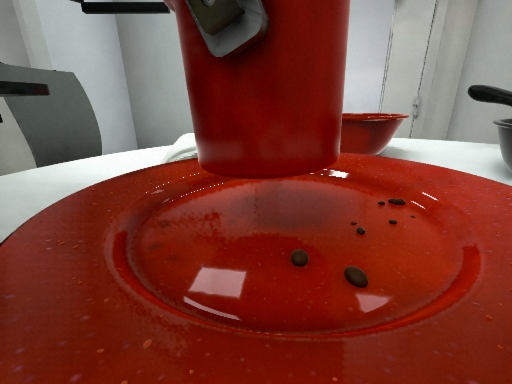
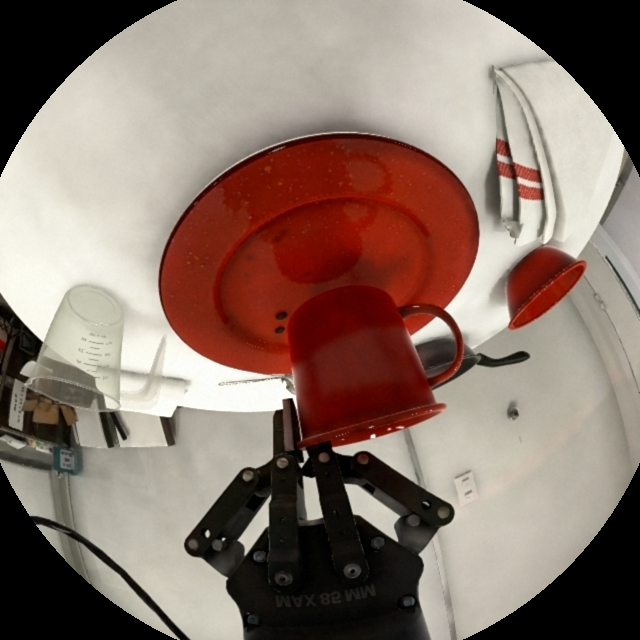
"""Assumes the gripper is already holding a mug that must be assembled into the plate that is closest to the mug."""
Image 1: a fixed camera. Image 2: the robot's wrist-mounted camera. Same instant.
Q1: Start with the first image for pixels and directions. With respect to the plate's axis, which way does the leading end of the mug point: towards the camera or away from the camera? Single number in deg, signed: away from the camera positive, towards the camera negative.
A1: 1

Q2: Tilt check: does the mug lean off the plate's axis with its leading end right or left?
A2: right

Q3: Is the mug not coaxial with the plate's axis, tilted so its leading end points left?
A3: no

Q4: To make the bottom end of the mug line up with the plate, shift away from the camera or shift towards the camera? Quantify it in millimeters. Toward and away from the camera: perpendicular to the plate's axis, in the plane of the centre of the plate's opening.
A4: 0.3 mm away

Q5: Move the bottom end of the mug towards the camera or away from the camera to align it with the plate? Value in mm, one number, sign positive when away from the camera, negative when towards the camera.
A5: 0.3

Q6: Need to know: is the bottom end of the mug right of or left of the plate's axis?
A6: left

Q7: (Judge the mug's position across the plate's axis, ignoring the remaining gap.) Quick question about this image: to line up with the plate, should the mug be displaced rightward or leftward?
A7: It should be displaced rightward.

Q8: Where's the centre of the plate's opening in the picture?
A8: (269, 189)

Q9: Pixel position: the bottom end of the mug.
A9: (268, 159)

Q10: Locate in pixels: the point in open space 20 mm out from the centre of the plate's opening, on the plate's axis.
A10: (269, 157)

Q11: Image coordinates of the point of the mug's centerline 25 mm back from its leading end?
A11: (266, 115)

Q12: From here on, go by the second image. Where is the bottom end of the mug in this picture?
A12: (342, 321)

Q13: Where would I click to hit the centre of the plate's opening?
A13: (336, 301)

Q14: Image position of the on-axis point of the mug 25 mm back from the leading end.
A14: (350, 351)

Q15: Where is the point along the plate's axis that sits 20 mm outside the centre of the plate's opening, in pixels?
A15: (343, 322)

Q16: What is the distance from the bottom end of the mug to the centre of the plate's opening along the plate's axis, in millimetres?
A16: 19.0

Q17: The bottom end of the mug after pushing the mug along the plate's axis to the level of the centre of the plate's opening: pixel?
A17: (335, 300)

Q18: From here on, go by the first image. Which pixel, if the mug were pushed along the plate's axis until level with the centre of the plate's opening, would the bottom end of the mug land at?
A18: (267, 190)
